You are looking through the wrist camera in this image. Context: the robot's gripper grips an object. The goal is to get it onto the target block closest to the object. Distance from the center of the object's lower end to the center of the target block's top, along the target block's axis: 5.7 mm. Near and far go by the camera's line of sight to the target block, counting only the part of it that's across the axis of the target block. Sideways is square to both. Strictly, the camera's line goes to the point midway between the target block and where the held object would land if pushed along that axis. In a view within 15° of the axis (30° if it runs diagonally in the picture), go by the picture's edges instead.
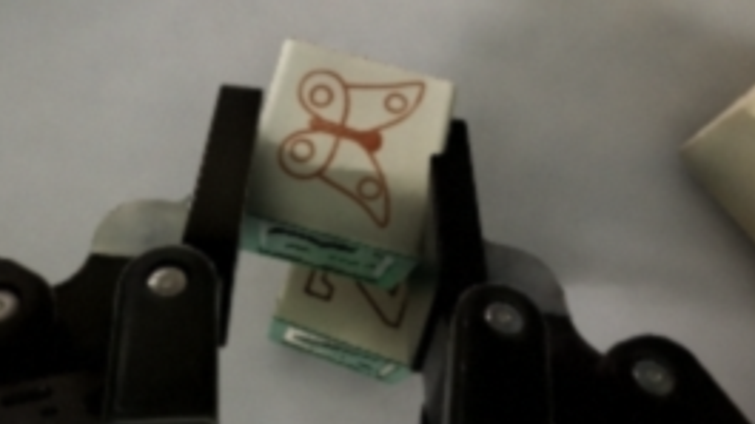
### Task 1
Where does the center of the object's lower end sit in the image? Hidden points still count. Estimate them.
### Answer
[333, 192]
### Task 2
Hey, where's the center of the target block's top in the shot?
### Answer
[372, 265]
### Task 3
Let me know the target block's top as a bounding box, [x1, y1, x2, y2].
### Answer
[269, 167, 466, 373]
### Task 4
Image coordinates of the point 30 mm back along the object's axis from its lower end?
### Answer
[353, 142]
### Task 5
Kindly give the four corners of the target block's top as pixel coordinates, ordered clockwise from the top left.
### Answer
[325, 167], [466, 218], [422, 373], [269, 317]
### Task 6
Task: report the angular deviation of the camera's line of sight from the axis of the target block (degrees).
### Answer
15 degrees
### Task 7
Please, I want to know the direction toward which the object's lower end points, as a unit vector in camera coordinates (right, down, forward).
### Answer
[-0.15, 0.39, 0.91]
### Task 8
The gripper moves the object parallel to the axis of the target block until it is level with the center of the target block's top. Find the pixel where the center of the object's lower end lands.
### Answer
[330, 200]
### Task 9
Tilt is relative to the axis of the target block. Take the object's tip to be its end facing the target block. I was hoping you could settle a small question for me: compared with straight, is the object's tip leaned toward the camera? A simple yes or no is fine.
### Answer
No
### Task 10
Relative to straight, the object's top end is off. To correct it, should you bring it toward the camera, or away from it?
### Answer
away
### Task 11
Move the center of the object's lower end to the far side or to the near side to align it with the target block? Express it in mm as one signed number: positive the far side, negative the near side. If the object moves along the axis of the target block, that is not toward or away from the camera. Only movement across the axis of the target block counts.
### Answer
-7.8
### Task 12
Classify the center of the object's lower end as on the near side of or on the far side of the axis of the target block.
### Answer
far side
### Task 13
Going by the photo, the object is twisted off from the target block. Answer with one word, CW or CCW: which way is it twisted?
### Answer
CCW
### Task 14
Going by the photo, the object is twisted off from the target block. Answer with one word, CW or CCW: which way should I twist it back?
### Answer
CW
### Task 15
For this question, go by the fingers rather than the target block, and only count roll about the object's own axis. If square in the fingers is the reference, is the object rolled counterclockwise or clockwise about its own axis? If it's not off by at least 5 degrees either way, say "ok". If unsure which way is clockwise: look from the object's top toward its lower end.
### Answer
clockwise
